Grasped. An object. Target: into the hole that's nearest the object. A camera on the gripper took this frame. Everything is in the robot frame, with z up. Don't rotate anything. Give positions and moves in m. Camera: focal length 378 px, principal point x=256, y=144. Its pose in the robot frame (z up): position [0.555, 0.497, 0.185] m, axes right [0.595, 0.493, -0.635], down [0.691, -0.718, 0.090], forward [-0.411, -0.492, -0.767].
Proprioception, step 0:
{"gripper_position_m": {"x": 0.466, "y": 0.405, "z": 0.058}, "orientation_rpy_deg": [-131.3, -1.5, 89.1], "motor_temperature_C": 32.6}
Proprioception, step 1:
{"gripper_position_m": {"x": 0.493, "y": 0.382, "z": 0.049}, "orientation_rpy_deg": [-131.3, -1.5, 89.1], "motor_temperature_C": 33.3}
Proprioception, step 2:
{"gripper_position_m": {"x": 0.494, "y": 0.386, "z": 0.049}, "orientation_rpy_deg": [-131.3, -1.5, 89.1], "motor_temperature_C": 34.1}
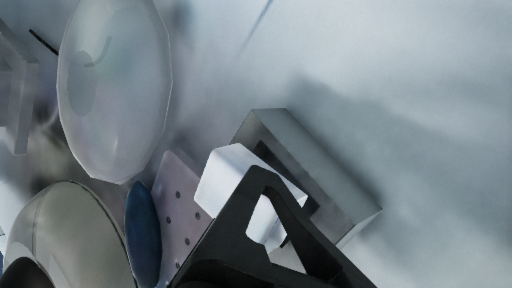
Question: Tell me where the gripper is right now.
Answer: {"x": 0.494, "y": 0.386, "z": 0.049}
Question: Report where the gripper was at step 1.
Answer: {"x": 0.493, "y": 0.382, "z": 0.049}
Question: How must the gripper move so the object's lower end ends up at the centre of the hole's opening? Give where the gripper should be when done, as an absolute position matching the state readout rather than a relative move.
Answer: {"x": 0.497, "y": 0.387, "z": 0.045}
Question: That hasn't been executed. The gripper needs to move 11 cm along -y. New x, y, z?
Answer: {"x": 0.494, "y": 0.276, "z": 0.049}
